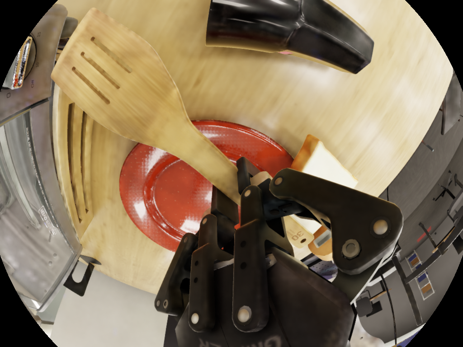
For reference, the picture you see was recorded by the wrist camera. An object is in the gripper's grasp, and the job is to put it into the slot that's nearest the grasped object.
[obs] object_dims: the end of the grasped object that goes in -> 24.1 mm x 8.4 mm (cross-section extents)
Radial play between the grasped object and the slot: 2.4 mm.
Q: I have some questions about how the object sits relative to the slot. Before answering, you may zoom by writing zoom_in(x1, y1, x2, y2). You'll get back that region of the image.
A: zoom_in(270, 220, 370, 320)
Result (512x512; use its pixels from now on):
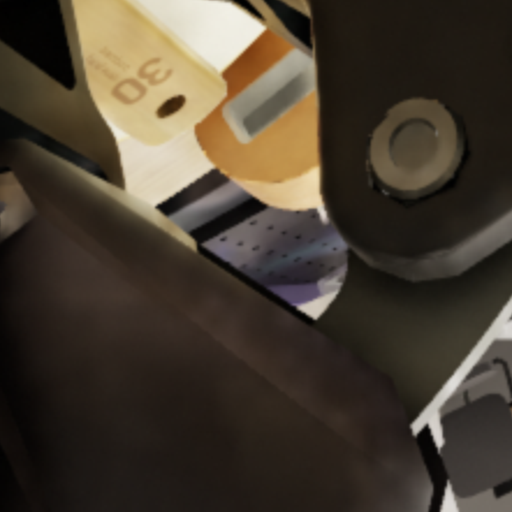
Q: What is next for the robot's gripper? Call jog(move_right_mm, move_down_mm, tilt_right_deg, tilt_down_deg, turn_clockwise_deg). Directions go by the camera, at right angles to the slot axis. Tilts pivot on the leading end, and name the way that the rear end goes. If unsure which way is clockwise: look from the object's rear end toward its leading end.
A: jog(16.1, -12.5, 0, -1, 0)
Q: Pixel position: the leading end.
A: (190, 114)
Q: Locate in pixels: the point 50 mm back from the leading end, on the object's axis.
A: (98, 38)
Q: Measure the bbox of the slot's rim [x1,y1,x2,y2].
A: [225, 41, 329, 140]
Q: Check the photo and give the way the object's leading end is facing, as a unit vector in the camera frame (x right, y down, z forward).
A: [0.68, 0.59, 0.44]
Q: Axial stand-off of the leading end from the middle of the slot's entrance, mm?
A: 36.6 mm
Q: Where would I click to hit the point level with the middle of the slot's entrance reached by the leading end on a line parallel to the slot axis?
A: (239, 155)
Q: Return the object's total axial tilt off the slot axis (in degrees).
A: 1 degree
